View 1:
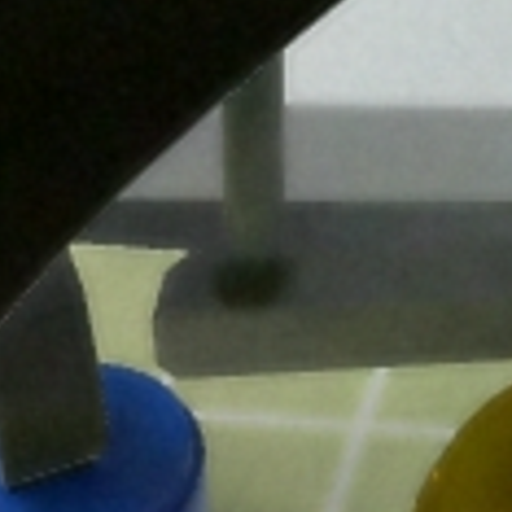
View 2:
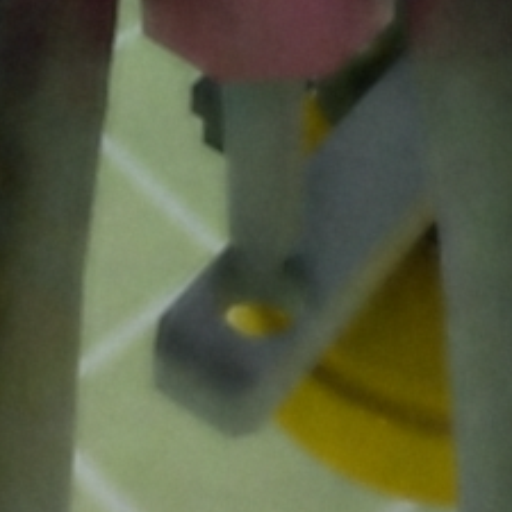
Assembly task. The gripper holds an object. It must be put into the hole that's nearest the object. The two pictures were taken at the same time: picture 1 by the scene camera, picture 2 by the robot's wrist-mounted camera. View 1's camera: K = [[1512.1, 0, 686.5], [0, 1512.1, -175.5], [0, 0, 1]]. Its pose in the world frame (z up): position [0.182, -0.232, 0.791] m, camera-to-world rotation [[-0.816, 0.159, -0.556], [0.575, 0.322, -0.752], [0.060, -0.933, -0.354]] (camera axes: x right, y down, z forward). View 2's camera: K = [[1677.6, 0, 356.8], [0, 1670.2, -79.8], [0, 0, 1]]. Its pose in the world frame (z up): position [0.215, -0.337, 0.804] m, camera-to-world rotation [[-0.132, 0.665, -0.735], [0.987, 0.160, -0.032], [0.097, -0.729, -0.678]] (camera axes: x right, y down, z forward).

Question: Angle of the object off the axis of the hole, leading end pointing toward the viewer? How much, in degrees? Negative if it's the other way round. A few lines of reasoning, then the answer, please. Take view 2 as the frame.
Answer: If it were straight, the object would be seen about 35° from end-on
It's seen about 39° from end-on
Its tail end leans 39 - 35 = 4° away from the viewer, so its leading end points toward the viewer
Answer: 4
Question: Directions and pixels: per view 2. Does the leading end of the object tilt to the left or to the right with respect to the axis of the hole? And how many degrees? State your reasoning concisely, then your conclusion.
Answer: Leading end at [263, 267]
20 mm back along its center line: [263, 66]
If it were straight, that would be at [281, 81]
The difference has a component of 19.6 px to the left
At about 15.81 px/mm, that's 19.6 / 15.81 = 1.2 mm
Its tail end leans asin(1.2 / 20) = 3° that way, so its leading end points to the right
Answer: right, 3 deg
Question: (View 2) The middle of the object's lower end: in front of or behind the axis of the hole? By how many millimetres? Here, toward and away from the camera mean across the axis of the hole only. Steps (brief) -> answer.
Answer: View 2: leading end at [263, 267], hole at [260, 291]
View 1: leading end at [255, 259], hole at [249, 280]
Let g be the gap along the axis, d the offset away from view 2's camera, and s the offset to the right in view 2
s ≈ 0.0 mm
In view 2 it looks 1.7 mm out along the axis: 0.57 g + 0.82 d = 1.7
In view 1 it looks 1.8 mm out along the axis: 0.8 g + 0.24 d - 0.55 s = 1.8
Solving: g = 2.1 mm, d = 0.6 mm
Answer: behind, 0.6 mm
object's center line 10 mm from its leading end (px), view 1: [254, 158]
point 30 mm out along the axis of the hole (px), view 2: [289, 1]
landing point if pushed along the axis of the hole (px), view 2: [261, 283]
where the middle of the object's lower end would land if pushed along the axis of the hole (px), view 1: [256, 277]
